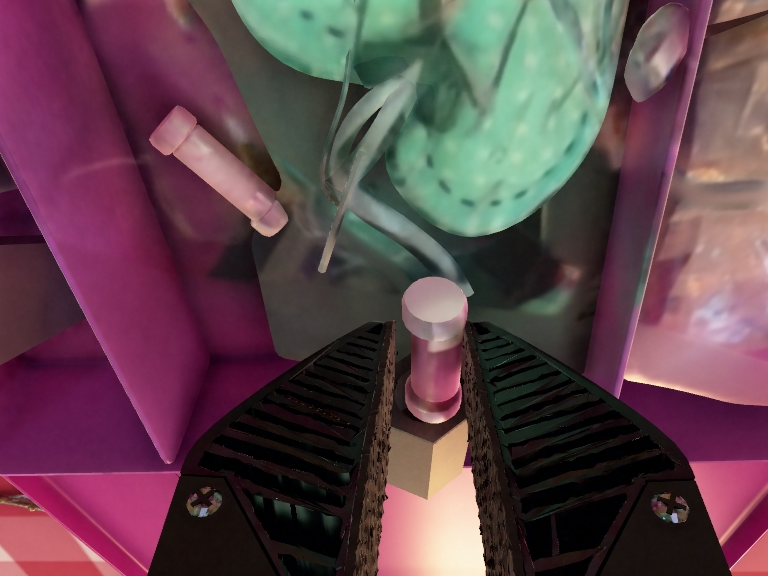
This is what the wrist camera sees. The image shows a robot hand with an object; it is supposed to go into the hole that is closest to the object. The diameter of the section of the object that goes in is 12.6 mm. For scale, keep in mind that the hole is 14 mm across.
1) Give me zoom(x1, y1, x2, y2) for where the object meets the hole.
zoom(320, 260, 530, 470)
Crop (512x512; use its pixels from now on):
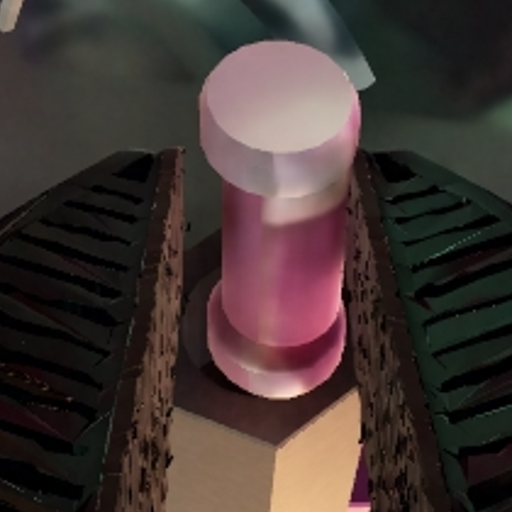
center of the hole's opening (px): [255, 326]
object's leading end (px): [274, 343]
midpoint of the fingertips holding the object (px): [263, 181]
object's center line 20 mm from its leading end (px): [287, 217]
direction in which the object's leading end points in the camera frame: [0.00, 0.65, 0.76]
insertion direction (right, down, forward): [0.02, 0.56, 0.83]
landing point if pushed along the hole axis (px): [274, 349]

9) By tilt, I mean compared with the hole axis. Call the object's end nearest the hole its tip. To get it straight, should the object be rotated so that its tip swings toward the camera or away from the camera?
Away from the camera

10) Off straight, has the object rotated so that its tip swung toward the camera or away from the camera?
Toward the camera

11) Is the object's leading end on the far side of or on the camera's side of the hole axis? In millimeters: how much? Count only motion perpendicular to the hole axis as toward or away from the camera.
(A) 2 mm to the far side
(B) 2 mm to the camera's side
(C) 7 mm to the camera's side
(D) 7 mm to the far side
B

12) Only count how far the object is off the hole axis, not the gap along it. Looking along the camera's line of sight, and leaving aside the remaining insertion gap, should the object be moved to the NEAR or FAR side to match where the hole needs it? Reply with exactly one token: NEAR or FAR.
FAR
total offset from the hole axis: 3 mm
